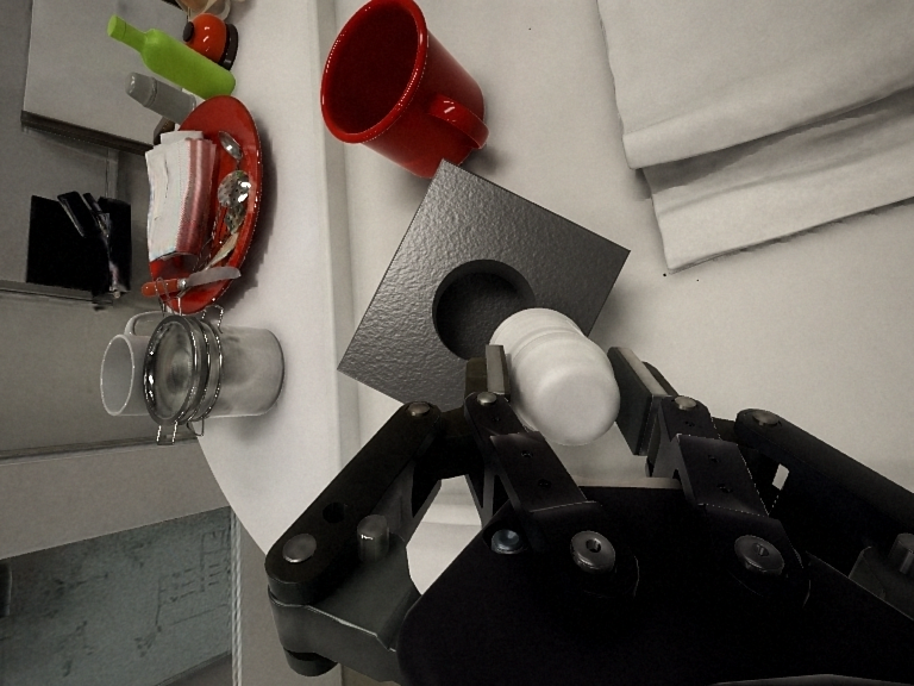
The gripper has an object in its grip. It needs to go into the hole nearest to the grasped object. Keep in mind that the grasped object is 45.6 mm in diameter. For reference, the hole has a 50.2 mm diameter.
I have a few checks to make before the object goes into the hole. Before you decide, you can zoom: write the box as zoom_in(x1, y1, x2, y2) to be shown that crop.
zoom_in(430, 240, 730, 540)
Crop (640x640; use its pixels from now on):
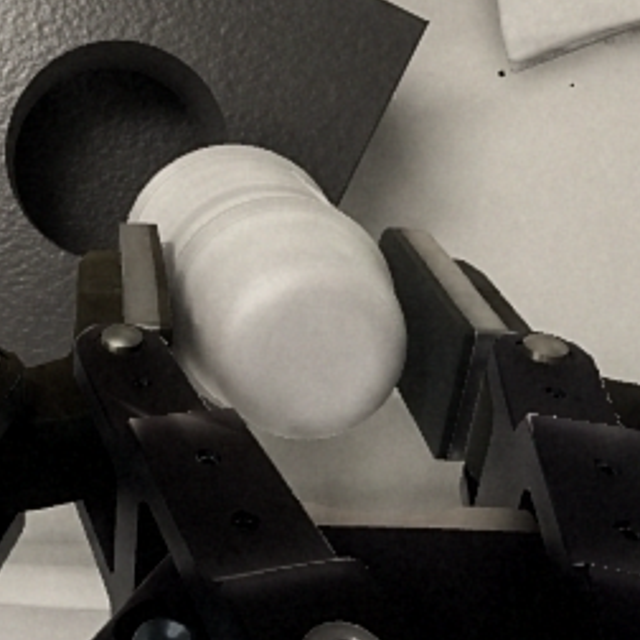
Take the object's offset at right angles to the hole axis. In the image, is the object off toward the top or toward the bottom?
Bottom
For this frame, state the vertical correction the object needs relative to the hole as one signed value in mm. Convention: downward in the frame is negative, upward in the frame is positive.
+22.0 mm
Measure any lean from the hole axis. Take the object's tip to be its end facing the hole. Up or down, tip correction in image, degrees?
Down 11°
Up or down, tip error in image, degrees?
Up 11°
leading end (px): (228, 251)
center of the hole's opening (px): (116, 151)
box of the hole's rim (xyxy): [5, 40, 228, 263]
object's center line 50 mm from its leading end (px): (277, 312)
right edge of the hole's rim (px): (229, 151)
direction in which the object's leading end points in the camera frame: [0.02, -0.17, 0.99]
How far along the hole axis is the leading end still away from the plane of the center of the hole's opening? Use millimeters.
Hard to tell when looking along the axis: roughly 0 to 16 mm. A look from the side would help.
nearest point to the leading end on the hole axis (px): (119, 147)
